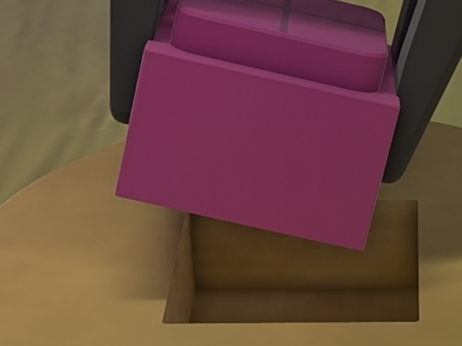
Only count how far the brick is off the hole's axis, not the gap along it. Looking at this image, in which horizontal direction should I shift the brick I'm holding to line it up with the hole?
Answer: To the right.

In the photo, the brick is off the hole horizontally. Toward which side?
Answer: The left side

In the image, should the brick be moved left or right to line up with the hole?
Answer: Right

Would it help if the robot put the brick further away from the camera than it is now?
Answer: No

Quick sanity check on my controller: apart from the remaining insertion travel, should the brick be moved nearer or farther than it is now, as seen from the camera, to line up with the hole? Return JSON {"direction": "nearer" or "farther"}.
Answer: {"direction": "nearer"}

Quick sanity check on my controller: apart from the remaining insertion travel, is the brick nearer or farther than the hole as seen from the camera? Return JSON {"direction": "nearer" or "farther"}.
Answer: {"direction": "farther"}

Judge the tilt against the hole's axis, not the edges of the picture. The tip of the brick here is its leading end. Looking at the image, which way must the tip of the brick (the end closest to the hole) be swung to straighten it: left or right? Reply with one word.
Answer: right

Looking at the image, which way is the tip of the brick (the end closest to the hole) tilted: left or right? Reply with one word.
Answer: left

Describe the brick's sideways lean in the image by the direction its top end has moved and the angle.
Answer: Right, 15°

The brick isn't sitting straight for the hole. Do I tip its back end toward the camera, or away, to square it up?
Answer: Toward
